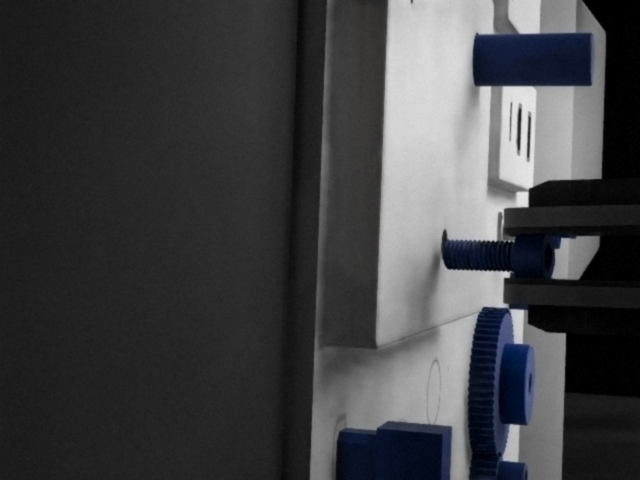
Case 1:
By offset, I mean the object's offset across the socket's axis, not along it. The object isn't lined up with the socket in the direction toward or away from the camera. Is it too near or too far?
Too near
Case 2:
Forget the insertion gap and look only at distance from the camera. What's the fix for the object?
Move it away from the camera.
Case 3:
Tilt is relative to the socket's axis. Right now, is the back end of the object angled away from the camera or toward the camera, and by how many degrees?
Toward the camera, 10.6 degrees
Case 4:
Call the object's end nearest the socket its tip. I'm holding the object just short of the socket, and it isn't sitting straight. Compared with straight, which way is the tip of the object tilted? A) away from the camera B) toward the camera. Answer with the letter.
A
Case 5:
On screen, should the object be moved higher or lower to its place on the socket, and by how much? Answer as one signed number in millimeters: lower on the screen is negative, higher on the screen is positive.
+2 mm
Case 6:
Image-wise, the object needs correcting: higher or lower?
Higher
